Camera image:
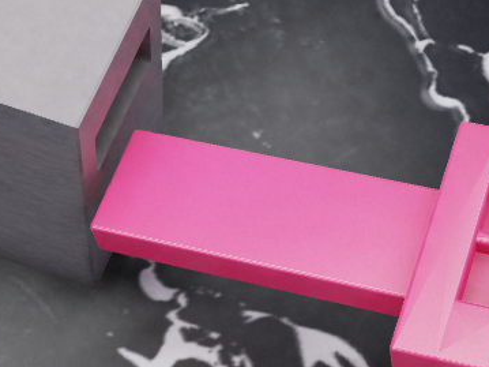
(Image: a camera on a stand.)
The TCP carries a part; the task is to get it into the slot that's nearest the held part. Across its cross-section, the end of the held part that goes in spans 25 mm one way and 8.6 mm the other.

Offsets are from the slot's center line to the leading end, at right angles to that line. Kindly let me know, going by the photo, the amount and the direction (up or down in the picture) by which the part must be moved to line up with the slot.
Up, 17.9 mm
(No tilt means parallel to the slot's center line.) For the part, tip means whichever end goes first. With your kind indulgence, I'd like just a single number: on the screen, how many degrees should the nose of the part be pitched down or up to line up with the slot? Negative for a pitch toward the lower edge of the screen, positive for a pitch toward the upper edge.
+6°
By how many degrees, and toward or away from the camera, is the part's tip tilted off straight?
9 degrees, away from the camera.
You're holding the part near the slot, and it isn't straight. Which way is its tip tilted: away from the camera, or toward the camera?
away
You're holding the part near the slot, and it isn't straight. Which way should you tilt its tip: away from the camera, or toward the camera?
toward
